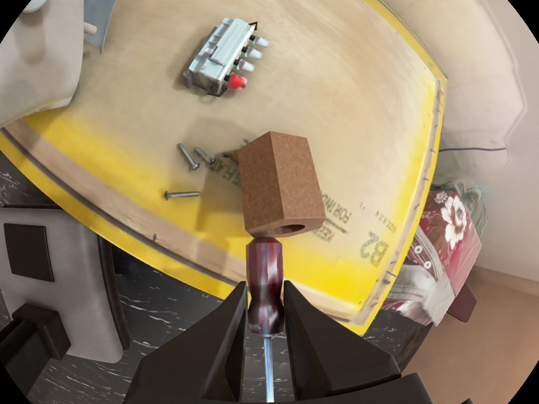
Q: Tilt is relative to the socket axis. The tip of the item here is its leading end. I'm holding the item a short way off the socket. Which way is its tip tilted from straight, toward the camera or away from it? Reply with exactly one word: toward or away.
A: toward
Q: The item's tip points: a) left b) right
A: b
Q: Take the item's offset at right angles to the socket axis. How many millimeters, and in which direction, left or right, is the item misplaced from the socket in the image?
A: 13 mm, left
